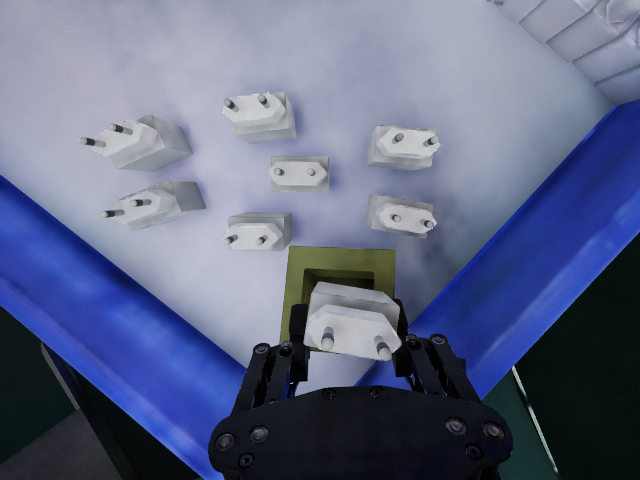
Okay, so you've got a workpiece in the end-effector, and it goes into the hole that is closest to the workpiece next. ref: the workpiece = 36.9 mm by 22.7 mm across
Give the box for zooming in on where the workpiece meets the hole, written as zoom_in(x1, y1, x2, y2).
zoom_in(270, 210, 440, 380)
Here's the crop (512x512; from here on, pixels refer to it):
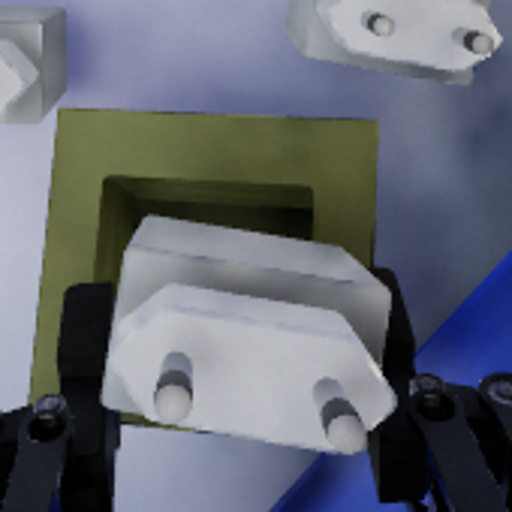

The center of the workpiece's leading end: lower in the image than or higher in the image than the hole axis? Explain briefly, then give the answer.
Leading end at (234, 292), hole at (201, 250)
Gap along the axis ≈ 9.3 mm
Pushed straight in, it lands at (240, 295)
Its miss has a component of 45.3 px toward the bottom of the picture
Scale that way ≈ 5.32 px/mm
Offset = 45.3 / 5.32 = 8.5 mm
=> lower

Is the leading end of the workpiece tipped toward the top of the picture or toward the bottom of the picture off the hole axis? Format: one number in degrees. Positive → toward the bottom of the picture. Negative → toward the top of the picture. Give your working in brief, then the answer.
Leading end at (234, 292)
50 mm back along its center line: (246, 351)
If it were straight, that would be at (193, 270)
The difference has a component of 80.9 px toward the bottom of the picture
At about 7.52 px/mm, that's 80.9 / 7.52 = 10.8 mm
Its tail end leans asin(10.8 / 50) = 12° that way, so its leading end points toward the top of the picture
=> -12

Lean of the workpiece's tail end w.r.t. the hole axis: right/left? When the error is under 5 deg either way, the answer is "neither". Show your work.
Leading end at (234, 292)
50 mm back along its center line: (246, 351)
If it were straight, that would be at (193, 270)
The difference has a component of 50.2 px right
At about 7.33 px/mm, that's 50.2 / 7.33 = 6.8 mm
Its tail end leans asin(6.8 / 50) = 8° that way, so its leading end points left
=> right

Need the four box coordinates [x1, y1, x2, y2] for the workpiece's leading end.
[123, 213, 346, 372]

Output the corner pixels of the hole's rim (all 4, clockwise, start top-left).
(102, 174), (314, 185), (307, 332), (89, 315)

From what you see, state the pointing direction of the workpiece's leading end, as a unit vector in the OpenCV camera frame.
[0.05, 0.03, 1.00]

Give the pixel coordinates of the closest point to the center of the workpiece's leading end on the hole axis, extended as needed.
(194, 245)
